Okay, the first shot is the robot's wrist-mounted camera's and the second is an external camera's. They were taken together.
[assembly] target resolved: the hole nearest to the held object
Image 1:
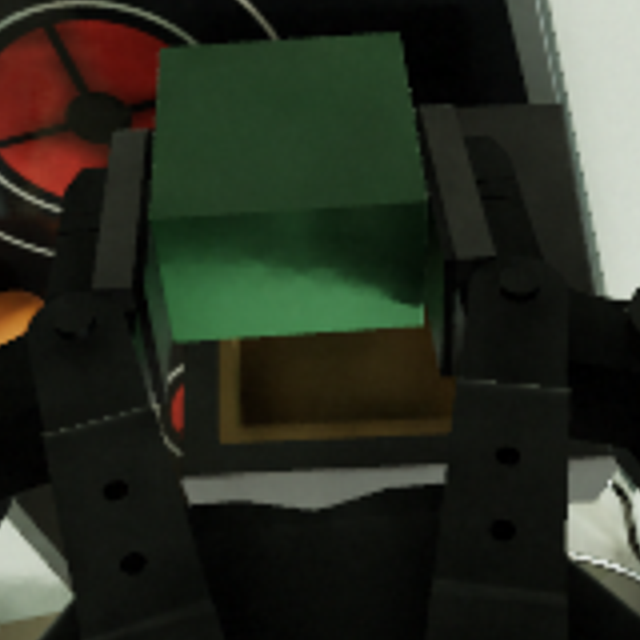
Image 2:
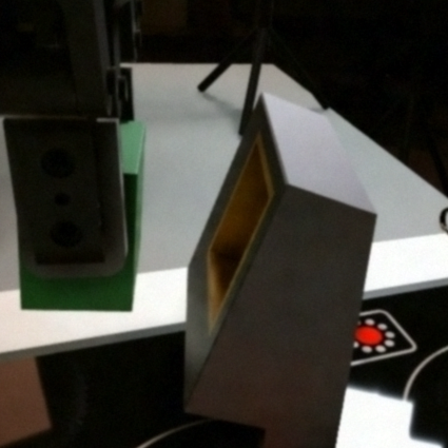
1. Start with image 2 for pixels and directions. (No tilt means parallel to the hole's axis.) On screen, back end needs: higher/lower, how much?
Higher, 14°
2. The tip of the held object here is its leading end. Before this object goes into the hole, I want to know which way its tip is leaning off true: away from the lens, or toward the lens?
Toward the lens
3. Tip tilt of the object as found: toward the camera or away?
As found, the tip is tilted 6° toward the camera.
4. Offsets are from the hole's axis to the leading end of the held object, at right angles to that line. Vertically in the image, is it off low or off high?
Low
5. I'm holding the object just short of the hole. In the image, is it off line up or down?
down
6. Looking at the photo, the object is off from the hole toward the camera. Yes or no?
Yes
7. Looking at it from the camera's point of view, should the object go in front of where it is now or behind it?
behind
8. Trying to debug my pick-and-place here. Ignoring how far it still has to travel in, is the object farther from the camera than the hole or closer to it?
Closer
